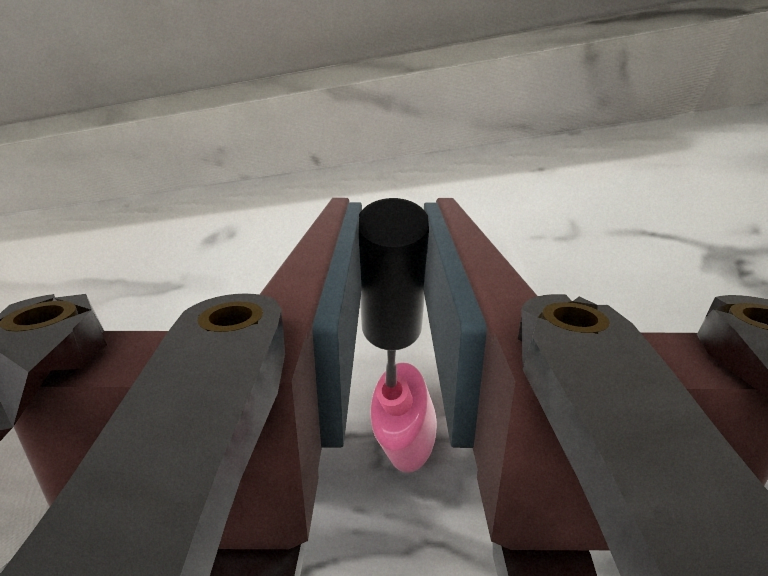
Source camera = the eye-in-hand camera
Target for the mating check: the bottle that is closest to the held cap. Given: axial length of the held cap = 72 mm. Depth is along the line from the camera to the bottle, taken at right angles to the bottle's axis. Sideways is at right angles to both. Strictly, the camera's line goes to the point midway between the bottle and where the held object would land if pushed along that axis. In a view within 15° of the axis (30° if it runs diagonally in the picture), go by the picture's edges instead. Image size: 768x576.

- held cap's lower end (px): [391, 382]
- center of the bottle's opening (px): [392, 389]
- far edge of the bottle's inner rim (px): [387, 380]
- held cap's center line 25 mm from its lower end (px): [391, 341]
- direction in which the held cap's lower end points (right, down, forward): [0.01, 0.63, 0.77]
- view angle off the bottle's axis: 22 deg
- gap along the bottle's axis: 3.0 mm
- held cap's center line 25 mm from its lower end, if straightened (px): [376, 350]
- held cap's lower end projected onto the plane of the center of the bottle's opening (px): [392, 385]
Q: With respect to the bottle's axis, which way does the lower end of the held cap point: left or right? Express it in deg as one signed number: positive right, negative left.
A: -12
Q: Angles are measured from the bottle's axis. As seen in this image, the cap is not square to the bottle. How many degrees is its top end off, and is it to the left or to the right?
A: 12 degrees, to the right
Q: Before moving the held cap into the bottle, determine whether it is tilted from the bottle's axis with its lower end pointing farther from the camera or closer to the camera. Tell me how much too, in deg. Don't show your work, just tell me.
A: 2 deg closer
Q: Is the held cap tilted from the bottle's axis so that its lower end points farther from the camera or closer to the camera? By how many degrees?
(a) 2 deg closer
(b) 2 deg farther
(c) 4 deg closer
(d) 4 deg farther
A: a
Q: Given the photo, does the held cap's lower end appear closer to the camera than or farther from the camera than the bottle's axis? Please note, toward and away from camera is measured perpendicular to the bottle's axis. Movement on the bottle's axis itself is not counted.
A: farther
